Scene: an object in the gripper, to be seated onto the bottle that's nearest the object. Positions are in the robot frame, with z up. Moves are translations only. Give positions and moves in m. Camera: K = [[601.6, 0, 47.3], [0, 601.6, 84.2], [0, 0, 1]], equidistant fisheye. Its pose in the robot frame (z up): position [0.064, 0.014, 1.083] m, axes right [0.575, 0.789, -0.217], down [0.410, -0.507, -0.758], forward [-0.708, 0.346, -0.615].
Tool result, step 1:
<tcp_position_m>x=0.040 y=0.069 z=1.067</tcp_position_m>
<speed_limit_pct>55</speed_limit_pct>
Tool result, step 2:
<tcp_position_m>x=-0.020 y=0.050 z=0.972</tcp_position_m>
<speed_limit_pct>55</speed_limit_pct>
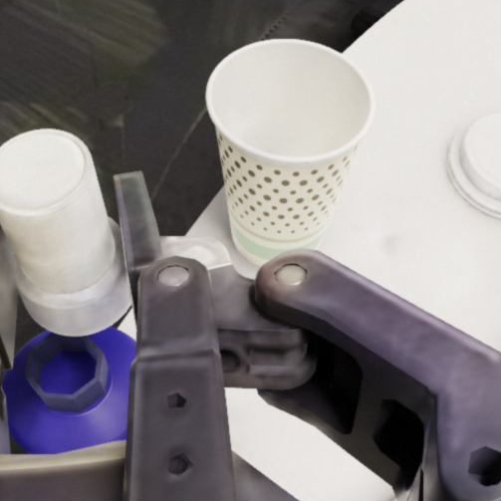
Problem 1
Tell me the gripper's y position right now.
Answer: 0.050

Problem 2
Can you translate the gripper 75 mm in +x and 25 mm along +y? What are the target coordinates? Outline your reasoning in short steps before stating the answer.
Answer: Now at x=-0.020 y=0.050 z=0.972
Move by x=0.075 y=0.025 z=0.000
x: -0.020 + 0.075 = 0.055
y: 0.050 + 0.025 = 0.075
z: 0.972 + 0.000 = 0.972
Final answer: x=0.055 y=0.075 z=0.972

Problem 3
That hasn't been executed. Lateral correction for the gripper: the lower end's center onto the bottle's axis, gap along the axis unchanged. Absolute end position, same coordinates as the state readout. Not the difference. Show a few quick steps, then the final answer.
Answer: Now at x=-0.020 y=0.050 z=0.972
Move by x=0.000 y=-0.013 z=0.000
x: -0.020 + 0.000 = -0.020
y: 0.050 - 0.013 = 0.037
z: 0.972 + 0.000 = 0.972
Final answer: x=-0.020 y=0.037 z=0.972

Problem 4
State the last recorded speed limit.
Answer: 55%

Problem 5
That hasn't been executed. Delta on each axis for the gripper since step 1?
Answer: x=-0.060 y=-0.019 z=-0.095
